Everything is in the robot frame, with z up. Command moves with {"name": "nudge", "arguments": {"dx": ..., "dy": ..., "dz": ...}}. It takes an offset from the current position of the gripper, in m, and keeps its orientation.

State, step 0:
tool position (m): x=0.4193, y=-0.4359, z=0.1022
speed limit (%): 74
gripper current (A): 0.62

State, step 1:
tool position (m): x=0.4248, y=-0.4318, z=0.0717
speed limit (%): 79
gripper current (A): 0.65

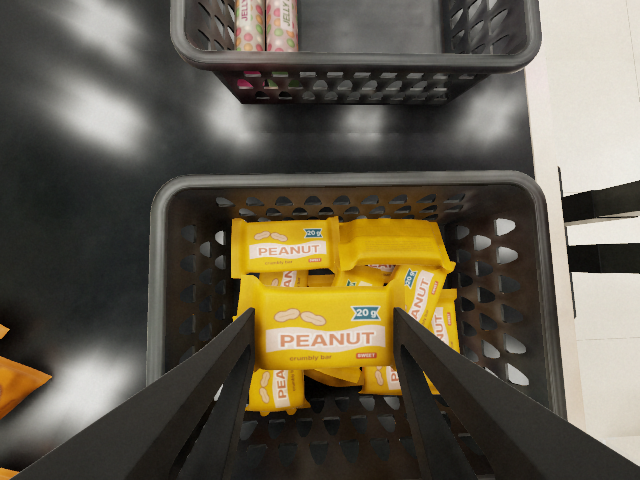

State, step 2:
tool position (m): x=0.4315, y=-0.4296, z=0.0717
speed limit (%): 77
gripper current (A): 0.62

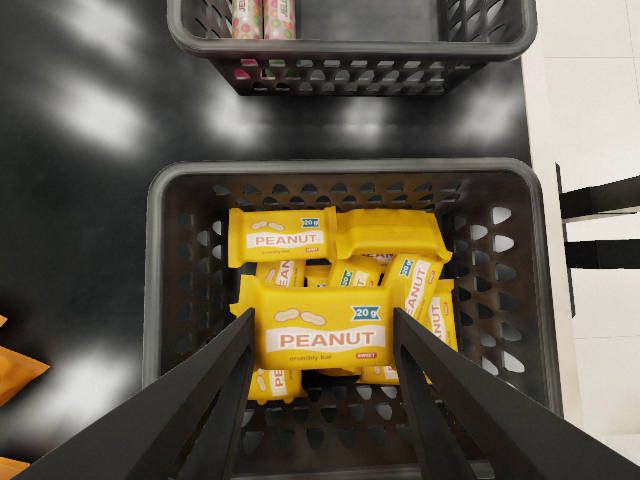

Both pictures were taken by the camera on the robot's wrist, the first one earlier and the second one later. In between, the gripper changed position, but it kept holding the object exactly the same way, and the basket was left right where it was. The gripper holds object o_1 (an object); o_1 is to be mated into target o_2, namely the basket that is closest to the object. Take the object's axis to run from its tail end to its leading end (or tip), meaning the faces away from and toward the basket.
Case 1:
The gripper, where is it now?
x=0.4315, y=-0.4296, z=0.0717

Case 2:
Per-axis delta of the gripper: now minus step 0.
x=0.0122, y=0.0063, z=-0.0305
